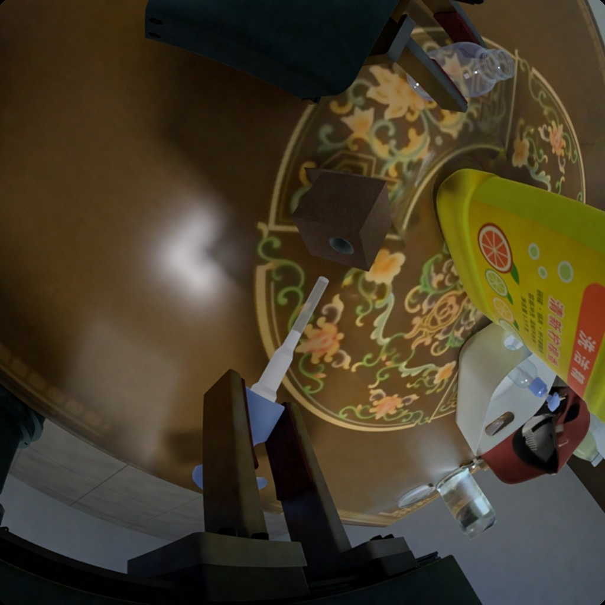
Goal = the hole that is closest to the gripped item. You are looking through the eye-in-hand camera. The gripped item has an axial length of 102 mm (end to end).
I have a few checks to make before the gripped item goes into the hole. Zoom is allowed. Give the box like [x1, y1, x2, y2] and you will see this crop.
[270, 220, 390, 340]
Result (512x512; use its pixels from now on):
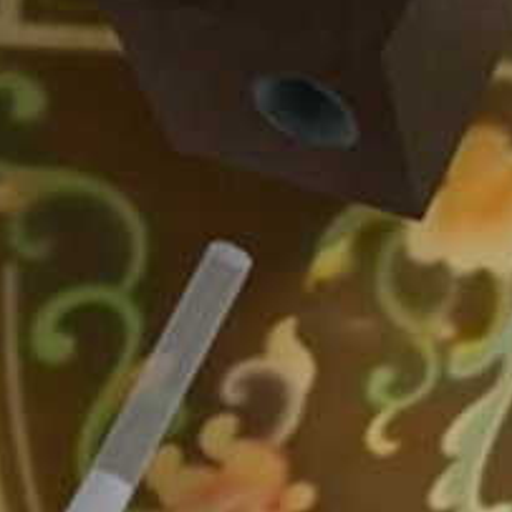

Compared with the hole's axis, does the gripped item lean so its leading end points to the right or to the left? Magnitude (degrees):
1 degree left

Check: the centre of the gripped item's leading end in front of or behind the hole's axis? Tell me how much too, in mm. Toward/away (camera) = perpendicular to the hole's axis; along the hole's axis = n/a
9.2 mm behind

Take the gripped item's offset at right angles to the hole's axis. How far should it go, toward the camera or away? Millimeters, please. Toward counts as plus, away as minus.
+9.2 mm

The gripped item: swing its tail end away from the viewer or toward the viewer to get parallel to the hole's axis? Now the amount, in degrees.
2 degrees away

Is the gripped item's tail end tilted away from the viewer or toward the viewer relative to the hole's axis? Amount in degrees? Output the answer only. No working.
2 degrees toward
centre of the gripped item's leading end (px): (230, 254)
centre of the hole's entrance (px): (303, 110)
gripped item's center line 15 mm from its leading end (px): (167, 375)
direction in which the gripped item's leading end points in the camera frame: [0.45, -0.84, 0.31]
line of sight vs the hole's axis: 61 degrees
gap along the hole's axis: 14.1 mm
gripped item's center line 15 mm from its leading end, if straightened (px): (163, 375)
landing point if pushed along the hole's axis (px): (289, 149)
